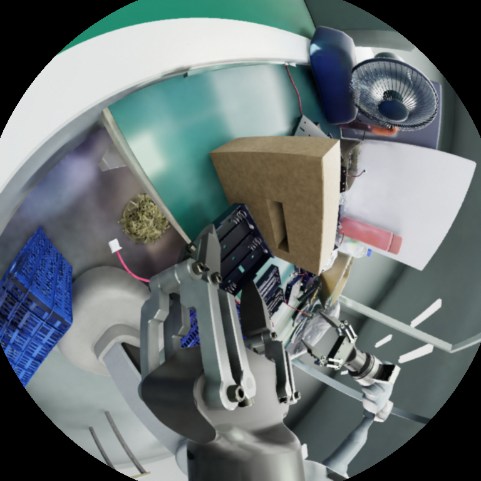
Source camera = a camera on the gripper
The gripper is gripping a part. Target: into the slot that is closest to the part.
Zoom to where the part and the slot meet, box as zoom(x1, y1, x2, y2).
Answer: zoom(180, 160, 310, 290)
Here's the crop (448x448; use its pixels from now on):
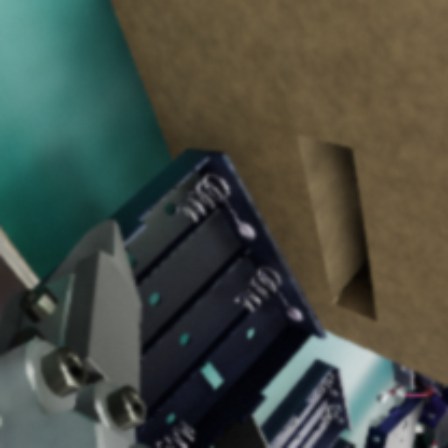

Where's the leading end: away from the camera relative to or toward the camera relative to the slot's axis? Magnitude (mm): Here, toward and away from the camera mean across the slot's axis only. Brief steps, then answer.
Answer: Leading end at (264, 246), slot at (341, 237)
Gap along the axis ≈ 18.9 mm
Pushed straight in, it lands at (306, 202)
Its miss has a component of 2.3 px toward the camera
Scale that way ≈ 2.1 px/mm
Offset = 2.3 / 2.1 = 1.1 mm
Final answer: toward, 1.1 mm

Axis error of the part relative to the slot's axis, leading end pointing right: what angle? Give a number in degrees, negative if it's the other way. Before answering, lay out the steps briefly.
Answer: Leading end at (264, 246)
30 mm back along its center line: (184, 329)
If it were straight, that would be at (187, 327)
The difference has a component of 2.1 px left
At about 4.21 px/mm, that's 2.1 / 4.21 = 0.5 mm
Its rear end leans asin(0.5 / 30) = 1° that way, so its leading end points right
Final answer: 1

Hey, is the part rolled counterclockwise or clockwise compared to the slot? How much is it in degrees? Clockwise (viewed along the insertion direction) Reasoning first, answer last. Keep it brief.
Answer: Across its leading end, its midline runs from (207, 147) to (310, 327)
Matched to the slot, that would run from (228, 152) to (292, 318)
So it's rolled about 13° counterclockwise
Final answer: counterclockwise, 13 deg

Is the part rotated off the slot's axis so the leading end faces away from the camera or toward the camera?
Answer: toward

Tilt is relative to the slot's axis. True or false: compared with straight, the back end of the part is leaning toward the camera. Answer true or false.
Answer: false

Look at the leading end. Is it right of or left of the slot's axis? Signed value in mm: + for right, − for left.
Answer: -13.4

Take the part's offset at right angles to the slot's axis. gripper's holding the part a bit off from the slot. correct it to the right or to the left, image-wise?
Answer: to the right

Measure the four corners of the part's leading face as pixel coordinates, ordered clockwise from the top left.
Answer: (188, 145), (228, 149), (329, 335), (291, 319)

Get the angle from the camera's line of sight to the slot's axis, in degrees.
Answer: 55 deg

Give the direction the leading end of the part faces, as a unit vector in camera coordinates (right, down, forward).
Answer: [0.67, -0.68, 0.30]

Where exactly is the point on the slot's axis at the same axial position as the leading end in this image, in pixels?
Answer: (302, 283)

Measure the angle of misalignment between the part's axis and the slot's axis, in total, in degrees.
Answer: 6 deg

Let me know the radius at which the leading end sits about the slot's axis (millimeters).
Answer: 13.4 mm
